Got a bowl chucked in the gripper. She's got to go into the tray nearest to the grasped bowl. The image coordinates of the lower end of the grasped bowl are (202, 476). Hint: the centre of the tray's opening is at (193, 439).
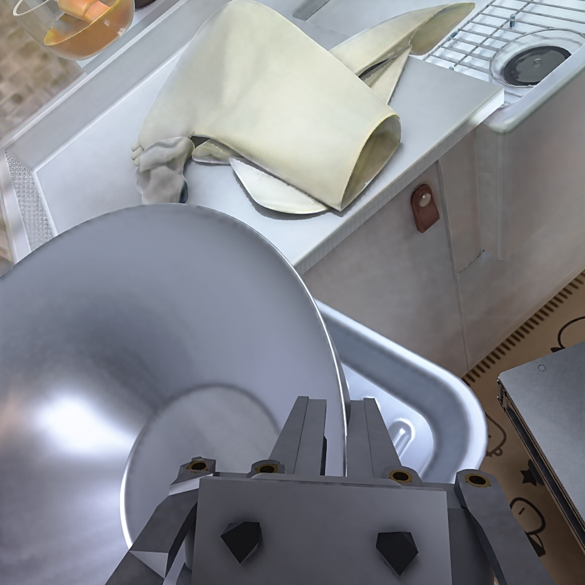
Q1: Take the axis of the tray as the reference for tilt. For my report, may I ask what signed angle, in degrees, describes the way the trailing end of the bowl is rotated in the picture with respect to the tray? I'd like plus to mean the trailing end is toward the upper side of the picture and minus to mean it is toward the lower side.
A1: -3°
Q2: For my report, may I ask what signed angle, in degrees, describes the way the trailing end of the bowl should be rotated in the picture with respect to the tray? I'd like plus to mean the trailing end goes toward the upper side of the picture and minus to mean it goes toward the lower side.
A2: +3°
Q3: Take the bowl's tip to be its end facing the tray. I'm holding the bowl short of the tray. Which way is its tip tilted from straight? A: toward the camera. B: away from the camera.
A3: B
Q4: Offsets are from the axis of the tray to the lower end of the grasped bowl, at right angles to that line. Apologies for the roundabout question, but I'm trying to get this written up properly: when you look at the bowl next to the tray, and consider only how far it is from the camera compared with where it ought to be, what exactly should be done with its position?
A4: Move it farther from the camera
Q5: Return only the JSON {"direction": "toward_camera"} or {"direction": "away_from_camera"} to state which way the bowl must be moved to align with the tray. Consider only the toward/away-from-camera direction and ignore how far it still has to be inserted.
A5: {"direction": "away_from_camera"}
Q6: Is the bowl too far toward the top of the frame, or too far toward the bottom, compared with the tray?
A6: Too far toward the bottom
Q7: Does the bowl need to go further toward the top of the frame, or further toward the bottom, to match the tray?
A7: Further toward the top
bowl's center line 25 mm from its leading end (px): (181, 473)
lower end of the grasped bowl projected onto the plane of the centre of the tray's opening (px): (209, 478)
